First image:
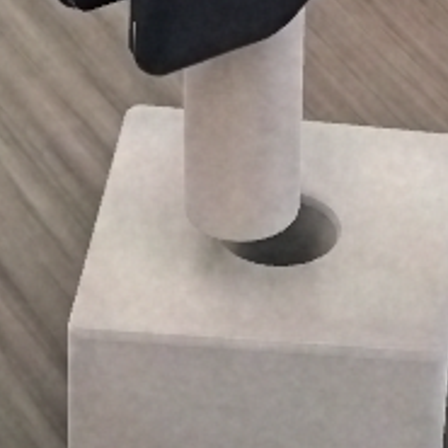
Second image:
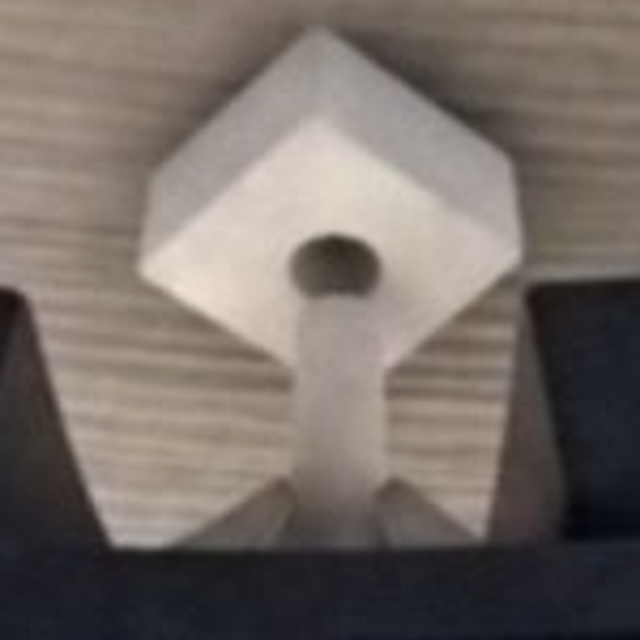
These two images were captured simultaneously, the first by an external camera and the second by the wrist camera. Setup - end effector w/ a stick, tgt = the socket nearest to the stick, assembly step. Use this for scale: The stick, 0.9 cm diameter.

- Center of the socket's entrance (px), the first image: [279, 224]
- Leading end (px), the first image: [241, 208]
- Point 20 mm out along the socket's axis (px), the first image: [288, 12]
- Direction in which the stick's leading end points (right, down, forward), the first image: [-0.06, 0.86, 0.50]
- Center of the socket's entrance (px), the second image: [335, 272]
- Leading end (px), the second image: [339, 322]
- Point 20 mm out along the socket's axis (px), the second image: [333, 411]
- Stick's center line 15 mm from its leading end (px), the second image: [338, 430]
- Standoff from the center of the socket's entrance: 3.5 mm
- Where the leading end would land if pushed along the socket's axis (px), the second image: [339, 299]
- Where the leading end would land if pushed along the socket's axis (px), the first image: [240, 244]

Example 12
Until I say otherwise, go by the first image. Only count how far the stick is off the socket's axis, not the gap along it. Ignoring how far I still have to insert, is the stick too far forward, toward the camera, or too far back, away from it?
It's too far forward.

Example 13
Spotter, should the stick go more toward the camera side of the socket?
No

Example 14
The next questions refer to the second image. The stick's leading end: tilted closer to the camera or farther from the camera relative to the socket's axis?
Closer
